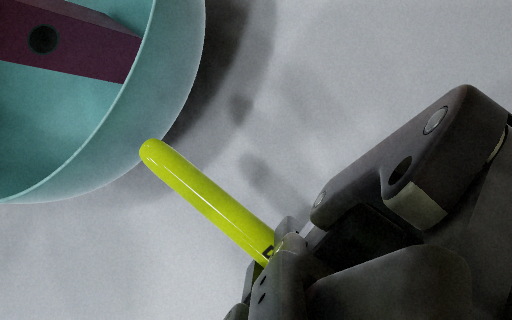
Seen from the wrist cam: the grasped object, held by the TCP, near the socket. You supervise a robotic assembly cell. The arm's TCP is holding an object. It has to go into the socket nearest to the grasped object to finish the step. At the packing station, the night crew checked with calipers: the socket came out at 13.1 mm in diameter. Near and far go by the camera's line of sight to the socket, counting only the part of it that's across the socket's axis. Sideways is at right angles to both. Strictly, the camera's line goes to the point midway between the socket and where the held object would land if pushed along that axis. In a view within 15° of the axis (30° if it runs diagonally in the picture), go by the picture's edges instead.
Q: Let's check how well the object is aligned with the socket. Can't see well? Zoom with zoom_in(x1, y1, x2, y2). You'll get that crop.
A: zoom_in(0, 0, 290, 290)
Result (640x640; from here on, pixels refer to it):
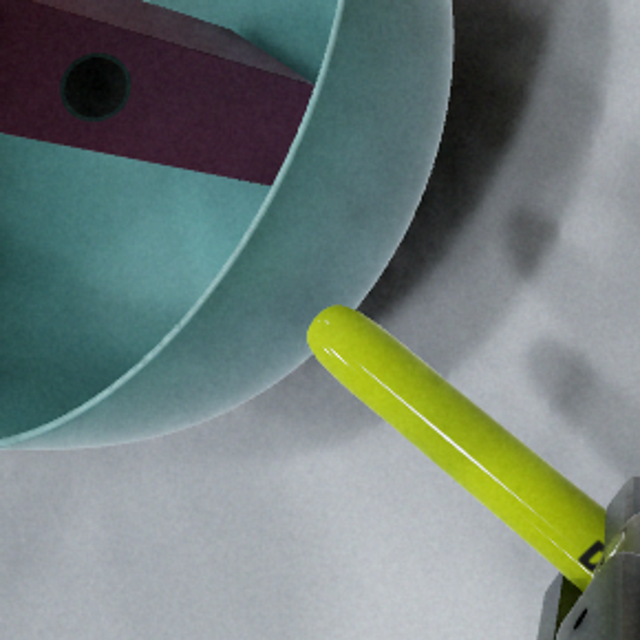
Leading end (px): x=323, y=322
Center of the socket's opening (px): x=96, y=87
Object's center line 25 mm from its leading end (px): x=427, y=409
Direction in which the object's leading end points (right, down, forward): [-0.76, -0.58, 0.30]
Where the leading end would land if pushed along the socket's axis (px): x=100, y=130

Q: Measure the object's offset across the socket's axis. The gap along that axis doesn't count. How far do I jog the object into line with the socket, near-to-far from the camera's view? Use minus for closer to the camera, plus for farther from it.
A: -7.4 mm

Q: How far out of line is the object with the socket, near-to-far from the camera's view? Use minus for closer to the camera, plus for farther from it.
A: +7.4 mm

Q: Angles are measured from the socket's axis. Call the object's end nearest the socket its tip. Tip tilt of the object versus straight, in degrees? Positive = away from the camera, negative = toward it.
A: -15°
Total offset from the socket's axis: 0.0097 m
